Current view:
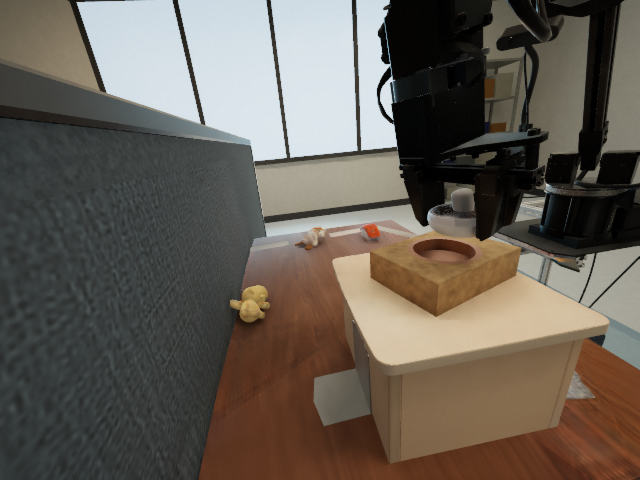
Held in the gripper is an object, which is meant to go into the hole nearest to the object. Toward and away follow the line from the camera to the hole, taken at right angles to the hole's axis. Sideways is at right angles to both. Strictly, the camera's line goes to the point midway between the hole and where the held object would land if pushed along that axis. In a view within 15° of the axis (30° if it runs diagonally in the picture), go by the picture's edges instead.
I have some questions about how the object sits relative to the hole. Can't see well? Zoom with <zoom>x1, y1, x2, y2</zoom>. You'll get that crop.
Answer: <zoom>390, 160, 570, 340</zoom>
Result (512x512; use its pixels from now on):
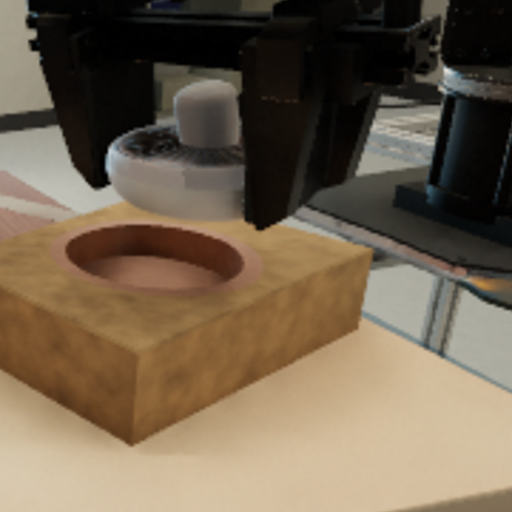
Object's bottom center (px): (199, 203)
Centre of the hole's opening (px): (151, 253)
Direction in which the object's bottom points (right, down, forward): [0.11, 0.93, 0.35]
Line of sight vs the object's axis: 70 degrees
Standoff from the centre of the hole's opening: 19.5 mm
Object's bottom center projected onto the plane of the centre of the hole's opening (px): (193, 268)
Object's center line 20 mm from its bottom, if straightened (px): (207, 130)

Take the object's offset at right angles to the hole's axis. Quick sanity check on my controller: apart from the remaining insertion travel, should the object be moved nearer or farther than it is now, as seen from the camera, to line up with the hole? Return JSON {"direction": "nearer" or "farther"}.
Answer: {"direction": "farther"}

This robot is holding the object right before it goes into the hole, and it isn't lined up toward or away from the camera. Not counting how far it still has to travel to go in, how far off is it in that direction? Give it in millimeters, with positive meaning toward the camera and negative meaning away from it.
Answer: +8.5 mm
